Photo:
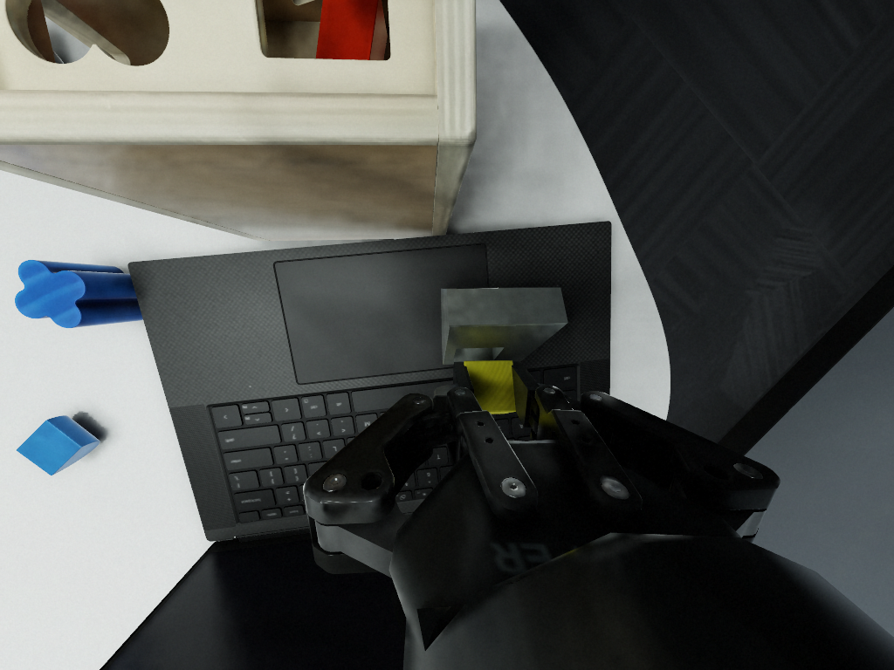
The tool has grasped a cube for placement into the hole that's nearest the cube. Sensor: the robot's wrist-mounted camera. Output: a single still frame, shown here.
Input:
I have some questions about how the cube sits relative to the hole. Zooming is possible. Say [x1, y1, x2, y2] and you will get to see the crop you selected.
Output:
[420, 310, 540, 430]
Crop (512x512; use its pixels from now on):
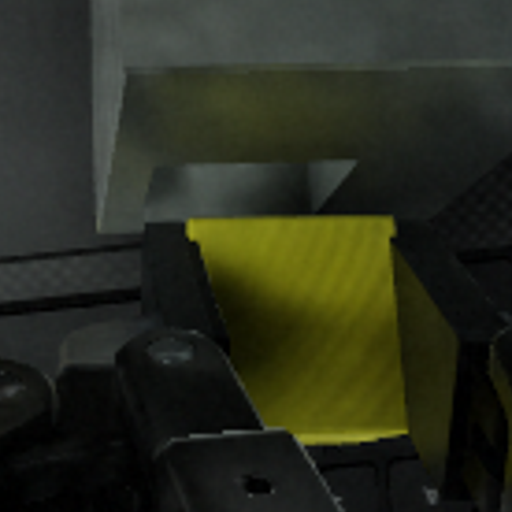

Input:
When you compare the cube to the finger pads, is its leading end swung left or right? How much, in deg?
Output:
0.1 deg left

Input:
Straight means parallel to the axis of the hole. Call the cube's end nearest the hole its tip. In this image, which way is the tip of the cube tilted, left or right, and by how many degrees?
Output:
Right, 1.7 degrees

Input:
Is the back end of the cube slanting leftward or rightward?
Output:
It slants leftward.

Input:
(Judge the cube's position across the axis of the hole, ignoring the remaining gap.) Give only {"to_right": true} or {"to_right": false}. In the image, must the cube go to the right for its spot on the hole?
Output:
{"to_right": false}

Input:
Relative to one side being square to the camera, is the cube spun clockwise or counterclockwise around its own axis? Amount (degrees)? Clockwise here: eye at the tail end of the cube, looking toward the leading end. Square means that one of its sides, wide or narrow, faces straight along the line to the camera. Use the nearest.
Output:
10.6 deg clockwise

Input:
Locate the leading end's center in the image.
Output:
(272, 238)

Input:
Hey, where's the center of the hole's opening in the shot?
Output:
(240, 192)

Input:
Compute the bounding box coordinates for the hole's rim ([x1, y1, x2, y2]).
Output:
[138, 160, 359, 221]

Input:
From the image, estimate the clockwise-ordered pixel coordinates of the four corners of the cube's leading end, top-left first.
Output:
(186, 216), (396, 214), (344, 257), (167, 258)

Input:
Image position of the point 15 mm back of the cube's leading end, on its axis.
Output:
(278, 339)

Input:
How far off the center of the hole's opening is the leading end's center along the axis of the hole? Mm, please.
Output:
8.8 mm

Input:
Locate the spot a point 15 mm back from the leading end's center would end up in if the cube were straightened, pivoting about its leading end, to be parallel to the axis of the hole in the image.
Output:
(282, 338)

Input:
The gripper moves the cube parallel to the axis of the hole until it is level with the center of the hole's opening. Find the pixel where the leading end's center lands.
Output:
(267, 181)
